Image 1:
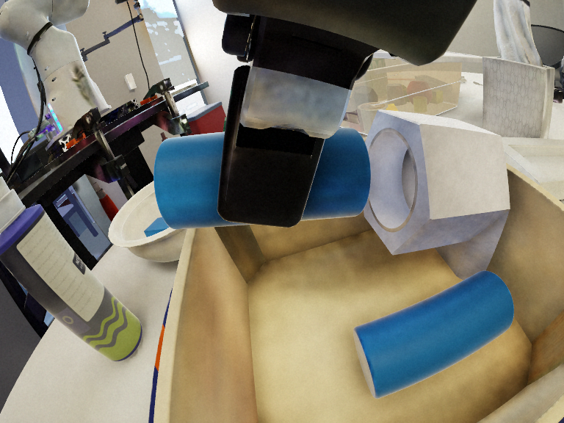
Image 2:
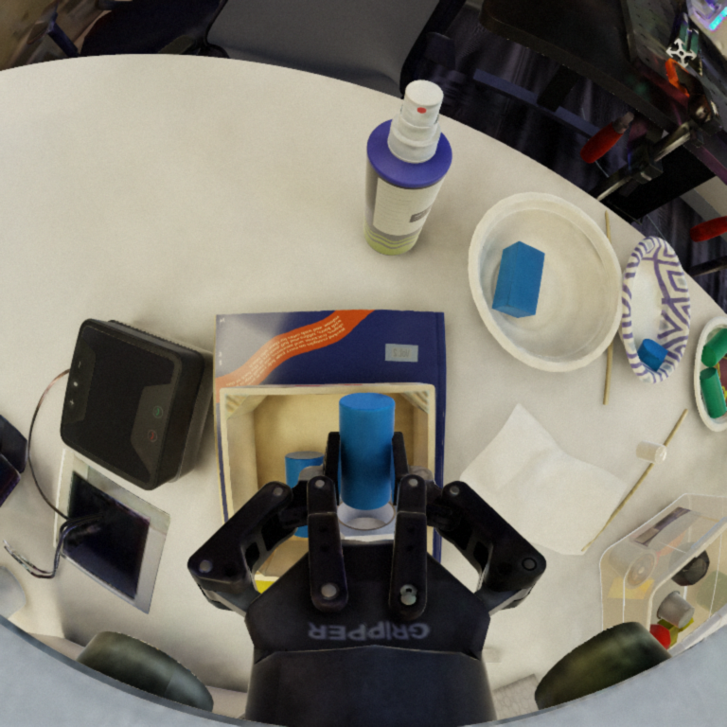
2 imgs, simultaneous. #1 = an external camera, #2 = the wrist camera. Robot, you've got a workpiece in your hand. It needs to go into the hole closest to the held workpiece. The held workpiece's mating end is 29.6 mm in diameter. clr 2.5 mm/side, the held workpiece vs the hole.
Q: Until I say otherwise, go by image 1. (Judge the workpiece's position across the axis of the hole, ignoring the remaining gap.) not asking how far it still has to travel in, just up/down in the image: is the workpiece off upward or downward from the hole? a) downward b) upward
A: b

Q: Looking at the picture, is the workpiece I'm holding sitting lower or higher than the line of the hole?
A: higher

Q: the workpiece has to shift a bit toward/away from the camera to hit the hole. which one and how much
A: away, 1.5 mm

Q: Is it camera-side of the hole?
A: Yes.
